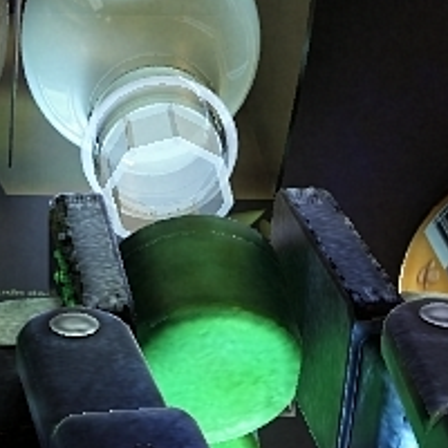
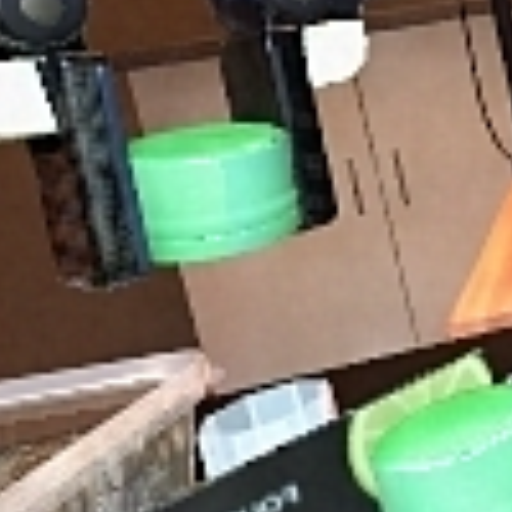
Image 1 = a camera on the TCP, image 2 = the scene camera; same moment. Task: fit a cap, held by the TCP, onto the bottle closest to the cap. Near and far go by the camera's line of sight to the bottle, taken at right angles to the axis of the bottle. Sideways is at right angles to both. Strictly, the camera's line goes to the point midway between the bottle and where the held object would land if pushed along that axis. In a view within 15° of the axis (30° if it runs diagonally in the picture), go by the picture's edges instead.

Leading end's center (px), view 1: [187, 290]
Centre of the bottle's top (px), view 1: [167, 196]
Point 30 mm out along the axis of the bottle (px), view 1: [185, 293]
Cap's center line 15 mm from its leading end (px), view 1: [204, 366]
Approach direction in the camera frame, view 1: [0.04, -0.51, 0.86]
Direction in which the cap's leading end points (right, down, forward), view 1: [-0.02, -0.64, 0.77]
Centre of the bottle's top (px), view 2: [265, 407]
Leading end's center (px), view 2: [214, 235]
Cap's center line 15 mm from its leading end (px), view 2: [205, 153]
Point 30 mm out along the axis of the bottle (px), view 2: [224, 249]
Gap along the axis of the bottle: 32.6 mm
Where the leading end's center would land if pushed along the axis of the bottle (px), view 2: [258, 406]
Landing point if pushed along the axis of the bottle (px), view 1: [167, 184]
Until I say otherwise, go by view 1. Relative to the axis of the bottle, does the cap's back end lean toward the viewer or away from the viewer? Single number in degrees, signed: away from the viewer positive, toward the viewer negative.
10
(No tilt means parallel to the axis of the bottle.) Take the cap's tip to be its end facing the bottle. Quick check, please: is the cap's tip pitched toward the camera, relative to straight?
Yes
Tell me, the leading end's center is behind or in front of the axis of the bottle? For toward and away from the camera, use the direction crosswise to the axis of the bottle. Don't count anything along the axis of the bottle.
In front
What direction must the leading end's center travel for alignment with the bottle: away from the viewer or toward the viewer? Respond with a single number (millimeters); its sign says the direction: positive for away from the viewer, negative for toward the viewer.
2.1
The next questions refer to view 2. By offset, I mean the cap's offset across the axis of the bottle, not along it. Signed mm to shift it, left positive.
-0.9 mm
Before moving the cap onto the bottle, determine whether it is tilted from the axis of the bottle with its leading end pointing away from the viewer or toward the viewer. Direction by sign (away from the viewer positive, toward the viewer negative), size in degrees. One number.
8
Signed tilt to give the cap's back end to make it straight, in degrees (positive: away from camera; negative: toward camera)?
+8°
